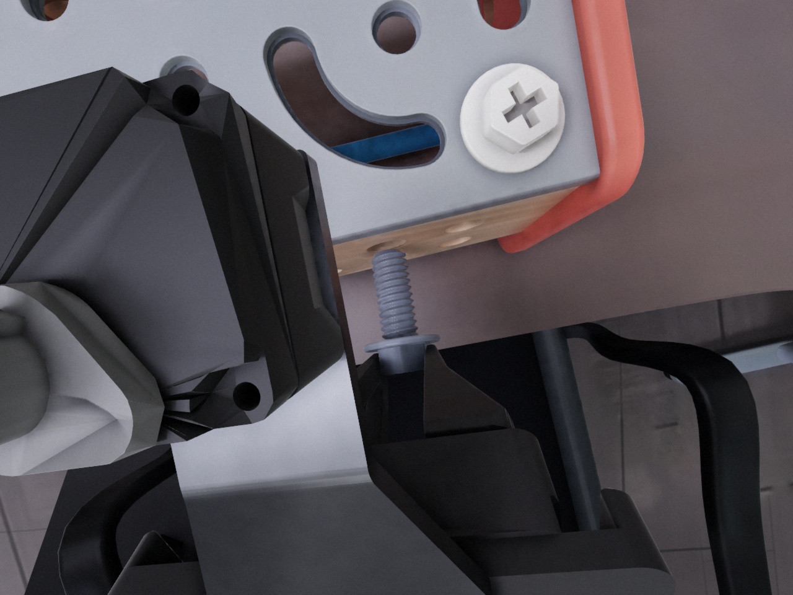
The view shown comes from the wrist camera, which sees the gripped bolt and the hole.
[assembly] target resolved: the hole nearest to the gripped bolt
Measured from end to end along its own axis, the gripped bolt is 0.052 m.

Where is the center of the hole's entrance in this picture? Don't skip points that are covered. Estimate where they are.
x=386, y=245
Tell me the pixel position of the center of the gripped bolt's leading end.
x=388, y=253
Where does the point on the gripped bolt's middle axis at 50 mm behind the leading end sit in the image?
x=406, y=366
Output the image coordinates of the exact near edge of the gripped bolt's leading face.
x=387, y=248
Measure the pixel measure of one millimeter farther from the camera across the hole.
0.5
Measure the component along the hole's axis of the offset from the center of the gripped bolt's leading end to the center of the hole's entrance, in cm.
0.28 cm
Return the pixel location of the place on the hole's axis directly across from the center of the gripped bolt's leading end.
x=387, y=252
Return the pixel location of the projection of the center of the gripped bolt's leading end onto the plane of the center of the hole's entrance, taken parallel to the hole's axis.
x=387, y=247
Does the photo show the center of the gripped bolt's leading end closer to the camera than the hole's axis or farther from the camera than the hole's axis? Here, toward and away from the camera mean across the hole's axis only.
Farther
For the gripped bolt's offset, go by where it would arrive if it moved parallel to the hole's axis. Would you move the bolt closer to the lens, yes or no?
Yes
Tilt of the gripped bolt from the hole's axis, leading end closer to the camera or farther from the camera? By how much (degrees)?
Farther, 7°
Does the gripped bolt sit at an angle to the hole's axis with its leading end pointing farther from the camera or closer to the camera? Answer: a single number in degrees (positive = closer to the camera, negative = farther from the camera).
-7
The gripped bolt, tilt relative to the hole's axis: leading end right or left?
Right
